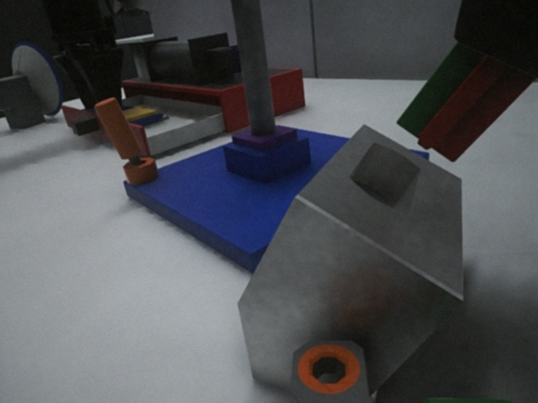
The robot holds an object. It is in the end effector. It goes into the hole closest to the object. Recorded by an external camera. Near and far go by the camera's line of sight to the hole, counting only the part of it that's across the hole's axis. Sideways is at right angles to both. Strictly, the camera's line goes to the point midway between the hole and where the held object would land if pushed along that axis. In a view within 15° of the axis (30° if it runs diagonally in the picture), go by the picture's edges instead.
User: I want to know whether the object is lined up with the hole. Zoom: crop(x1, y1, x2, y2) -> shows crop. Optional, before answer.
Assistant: crop(270, 0, 520, 250)
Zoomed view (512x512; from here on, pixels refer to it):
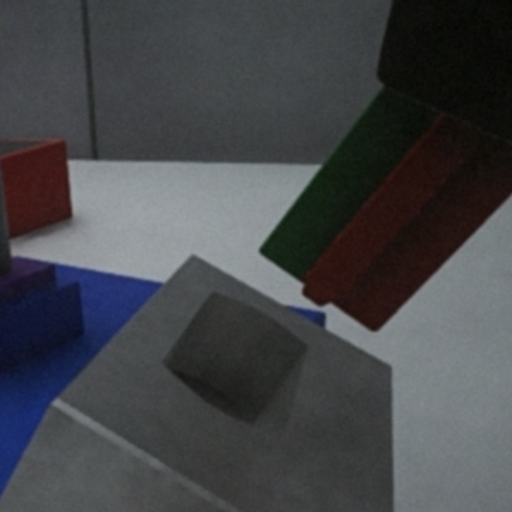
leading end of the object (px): [346, 237]
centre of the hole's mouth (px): [243, 353]
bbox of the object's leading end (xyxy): [259, 163, 417, 331]
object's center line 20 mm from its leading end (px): [442, 124]
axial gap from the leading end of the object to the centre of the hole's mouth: 23.1 mm
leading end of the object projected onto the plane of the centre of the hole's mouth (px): [263, 359]
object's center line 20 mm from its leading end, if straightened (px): [432, 112]
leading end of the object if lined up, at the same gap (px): [325, 229]

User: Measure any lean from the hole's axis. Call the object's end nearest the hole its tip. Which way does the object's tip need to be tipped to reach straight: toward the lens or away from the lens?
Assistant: Toward the lens, by 13°.

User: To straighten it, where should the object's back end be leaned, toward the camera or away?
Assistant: It should be leaned away from the camera.

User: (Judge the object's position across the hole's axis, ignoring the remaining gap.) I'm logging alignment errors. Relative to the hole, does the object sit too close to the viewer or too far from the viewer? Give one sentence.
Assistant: It sits too far from the viewer.

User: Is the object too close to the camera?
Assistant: No.

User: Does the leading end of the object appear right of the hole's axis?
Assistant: yes

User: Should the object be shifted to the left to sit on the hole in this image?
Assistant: Yes

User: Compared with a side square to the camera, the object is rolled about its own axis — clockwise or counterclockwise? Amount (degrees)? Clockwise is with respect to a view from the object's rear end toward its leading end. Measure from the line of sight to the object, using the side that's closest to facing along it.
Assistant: counterclockwise, 4°

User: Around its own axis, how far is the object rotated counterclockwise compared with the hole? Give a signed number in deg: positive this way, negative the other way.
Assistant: -2
